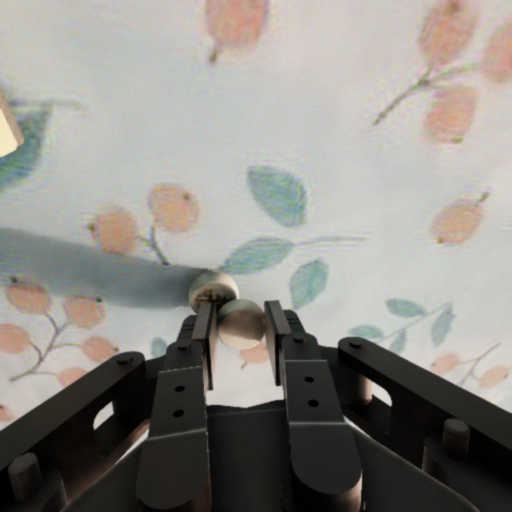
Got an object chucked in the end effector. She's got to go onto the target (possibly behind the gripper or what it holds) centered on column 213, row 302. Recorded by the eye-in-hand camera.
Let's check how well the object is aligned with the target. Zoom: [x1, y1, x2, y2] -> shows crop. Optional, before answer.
[150, 220, 320, 390]
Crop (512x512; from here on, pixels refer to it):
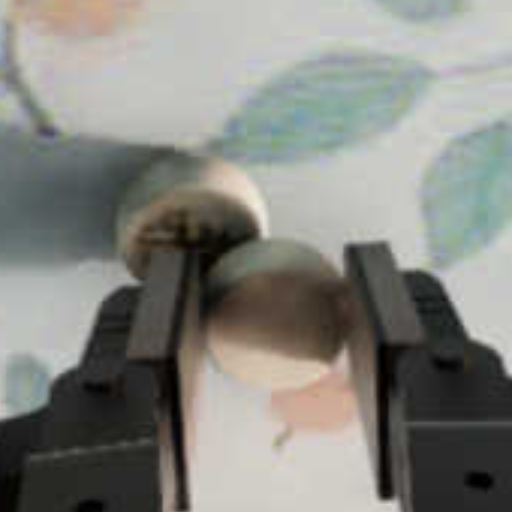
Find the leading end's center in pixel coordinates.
(273, 296)
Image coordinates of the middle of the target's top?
(191, 247)
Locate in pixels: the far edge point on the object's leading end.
(271, 354)
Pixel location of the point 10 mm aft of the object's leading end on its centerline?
(274, 332)
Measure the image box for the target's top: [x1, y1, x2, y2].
[118, 187, 264, 303]
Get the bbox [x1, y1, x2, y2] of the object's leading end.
[200, 234, 344, 354]
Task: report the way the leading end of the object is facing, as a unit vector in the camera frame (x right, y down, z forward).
[-0.07, -0.41, 0.91]
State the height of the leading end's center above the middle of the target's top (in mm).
2.1 mm
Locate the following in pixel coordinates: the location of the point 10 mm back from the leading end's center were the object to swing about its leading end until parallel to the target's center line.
(274, 338)
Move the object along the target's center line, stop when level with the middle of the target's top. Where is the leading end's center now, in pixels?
(272, 287)
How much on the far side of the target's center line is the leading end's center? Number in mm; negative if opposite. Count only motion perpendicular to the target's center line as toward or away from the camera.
8.6
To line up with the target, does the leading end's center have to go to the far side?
No
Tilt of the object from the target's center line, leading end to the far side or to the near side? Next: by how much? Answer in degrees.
Far side, 6°
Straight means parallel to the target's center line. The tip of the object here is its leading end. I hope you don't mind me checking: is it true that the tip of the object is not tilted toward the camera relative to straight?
Yes
